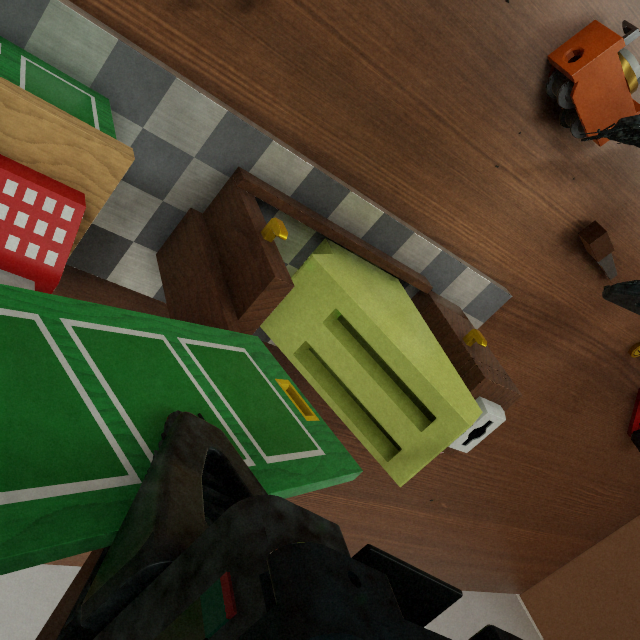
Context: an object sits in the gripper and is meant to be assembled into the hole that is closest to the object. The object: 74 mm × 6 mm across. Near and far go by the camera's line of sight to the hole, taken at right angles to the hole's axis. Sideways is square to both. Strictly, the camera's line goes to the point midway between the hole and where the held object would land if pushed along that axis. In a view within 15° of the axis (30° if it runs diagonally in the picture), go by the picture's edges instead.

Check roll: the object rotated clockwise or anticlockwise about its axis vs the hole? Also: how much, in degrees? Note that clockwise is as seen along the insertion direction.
anticlockwise, 1 deg
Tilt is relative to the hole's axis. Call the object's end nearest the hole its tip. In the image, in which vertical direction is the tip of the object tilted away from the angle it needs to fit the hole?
Down
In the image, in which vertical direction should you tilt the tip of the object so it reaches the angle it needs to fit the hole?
Up
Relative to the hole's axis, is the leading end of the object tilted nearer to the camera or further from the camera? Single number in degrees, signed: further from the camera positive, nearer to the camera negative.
6
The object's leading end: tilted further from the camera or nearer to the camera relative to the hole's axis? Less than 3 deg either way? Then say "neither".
further
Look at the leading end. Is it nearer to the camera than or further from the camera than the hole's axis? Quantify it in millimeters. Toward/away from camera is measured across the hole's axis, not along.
further, 2 mm
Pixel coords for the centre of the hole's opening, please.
[377, 369]
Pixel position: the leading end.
[303, 404]
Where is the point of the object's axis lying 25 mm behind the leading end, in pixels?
[274, 404]
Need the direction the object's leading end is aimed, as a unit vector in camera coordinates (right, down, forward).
[0.41, 0.13, 0.90]
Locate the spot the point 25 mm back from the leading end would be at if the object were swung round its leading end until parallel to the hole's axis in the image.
[274, 419]
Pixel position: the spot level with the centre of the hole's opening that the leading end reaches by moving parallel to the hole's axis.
[374, 369]
